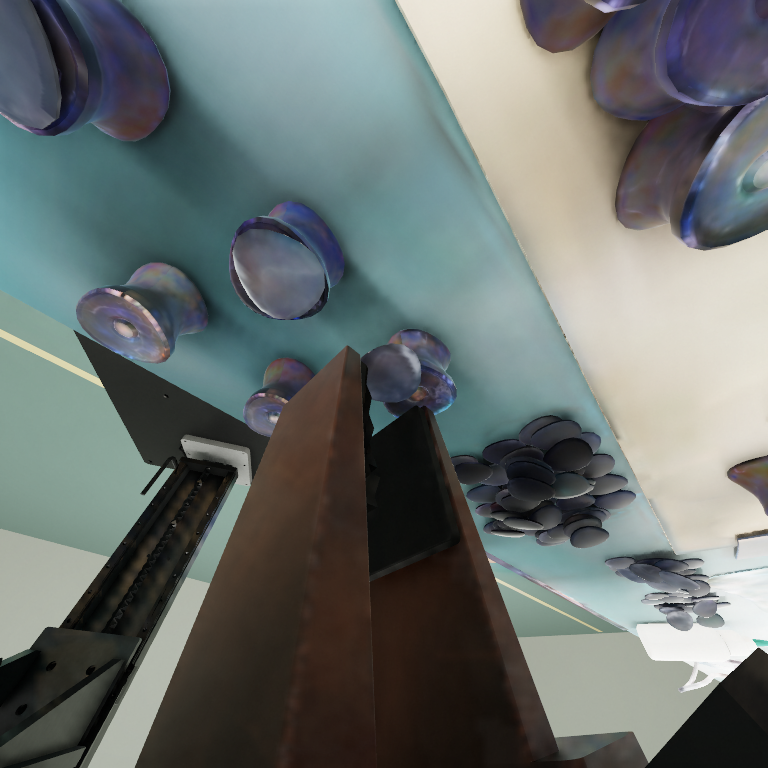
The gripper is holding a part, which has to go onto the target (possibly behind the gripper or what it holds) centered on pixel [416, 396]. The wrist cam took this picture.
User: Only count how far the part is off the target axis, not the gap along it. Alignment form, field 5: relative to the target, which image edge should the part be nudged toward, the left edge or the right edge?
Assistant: Right edge
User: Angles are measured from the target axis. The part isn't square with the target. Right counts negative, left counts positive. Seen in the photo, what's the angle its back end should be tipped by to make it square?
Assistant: 9°
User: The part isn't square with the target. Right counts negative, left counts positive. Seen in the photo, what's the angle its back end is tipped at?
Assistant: -9°
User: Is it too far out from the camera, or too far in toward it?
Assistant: Too far in toward the camera, 10.2 mm.
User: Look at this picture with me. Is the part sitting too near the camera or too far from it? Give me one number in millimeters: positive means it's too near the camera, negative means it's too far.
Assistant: +10.2 mm
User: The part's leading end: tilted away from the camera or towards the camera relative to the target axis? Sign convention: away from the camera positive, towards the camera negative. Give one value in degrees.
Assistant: 1
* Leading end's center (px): (387, 374)
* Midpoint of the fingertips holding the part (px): (361, 411)
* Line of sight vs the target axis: 43°
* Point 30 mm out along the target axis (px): (419, 488)
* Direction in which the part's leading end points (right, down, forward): [-0.08, -0.64, 0.77]
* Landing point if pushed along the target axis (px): (387, 368)
